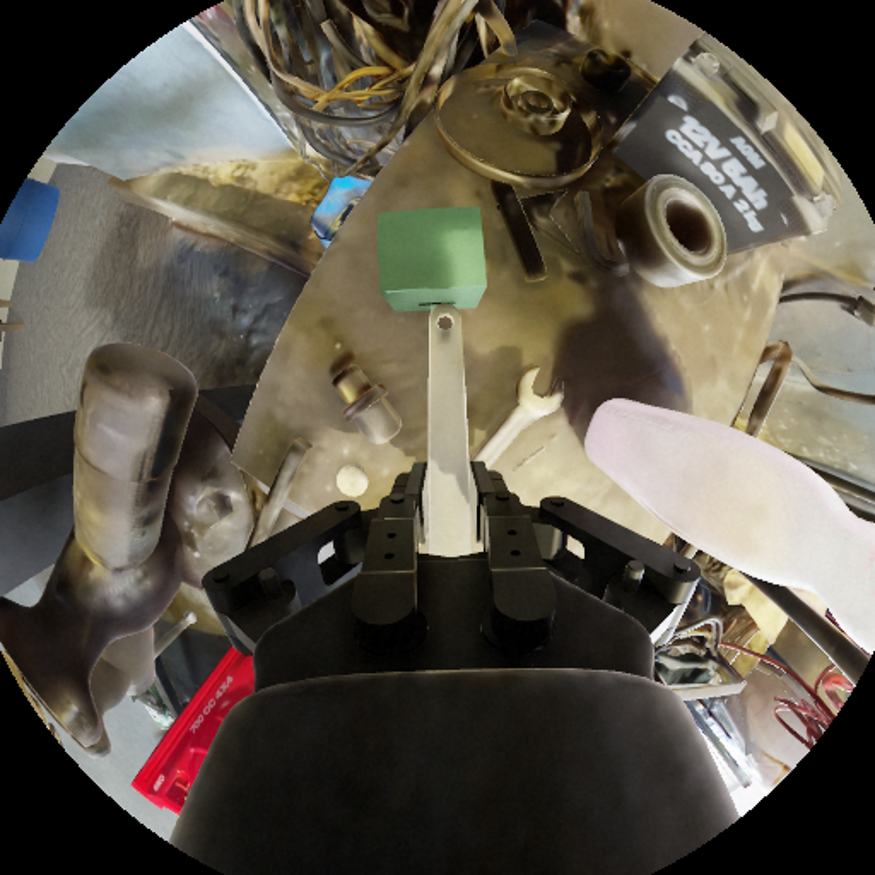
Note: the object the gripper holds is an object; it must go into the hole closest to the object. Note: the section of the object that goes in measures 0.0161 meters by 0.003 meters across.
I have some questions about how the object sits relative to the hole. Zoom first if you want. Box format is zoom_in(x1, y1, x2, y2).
zoom_in(350, 250, 530, 430)
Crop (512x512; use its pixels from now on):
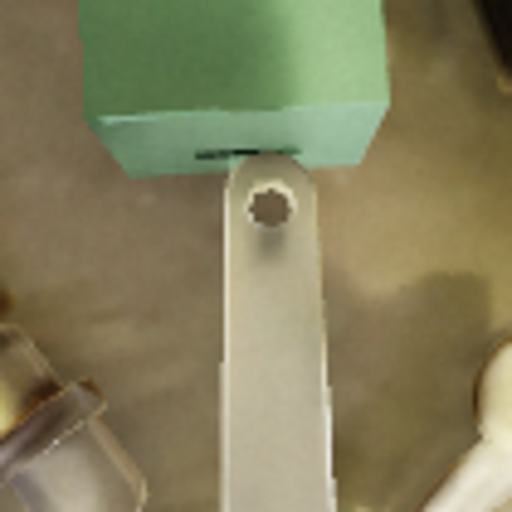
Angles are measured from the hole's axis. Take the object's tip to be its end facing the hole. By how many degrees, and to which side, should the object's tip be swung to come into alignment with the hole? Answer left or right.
2 degrees, left
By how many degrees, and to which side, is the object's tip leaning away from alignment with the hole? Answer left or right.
2 degrees, right
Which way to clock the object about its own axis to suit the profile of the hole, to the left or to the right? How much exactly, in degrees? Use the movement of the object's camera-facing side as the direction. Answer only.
1 degree left
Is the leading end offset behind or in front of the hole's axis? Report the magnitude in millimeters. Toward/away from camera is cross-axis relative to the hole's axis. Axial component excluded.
Hard to tell from this view: somewhere between 19 mm in front and 1 mm in front. I'd look again from closer, or from another side.
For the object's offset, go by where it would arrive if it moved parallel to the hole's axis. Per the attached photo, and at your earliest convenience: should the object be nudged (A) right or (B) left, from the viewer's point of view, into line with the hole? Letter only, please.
B
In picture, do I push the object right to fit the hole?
No
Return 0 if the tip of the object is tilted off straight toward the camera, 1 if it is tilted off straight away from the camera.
1
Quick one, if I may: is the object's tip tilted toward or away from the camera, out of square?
Away
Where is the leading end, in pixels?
(268, 152)
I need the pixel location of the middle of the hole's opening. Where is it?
(247, 152)
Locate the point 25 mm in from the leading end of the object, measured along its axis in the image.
(273, 295)
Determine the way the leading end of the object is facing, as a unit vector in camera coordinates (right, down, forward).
[-0.02, -1.00, -0.05]
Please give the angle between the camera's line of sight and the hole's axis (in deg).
78
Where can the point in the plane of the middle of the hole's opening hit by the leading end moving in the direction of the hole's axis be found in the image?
(268, 146)
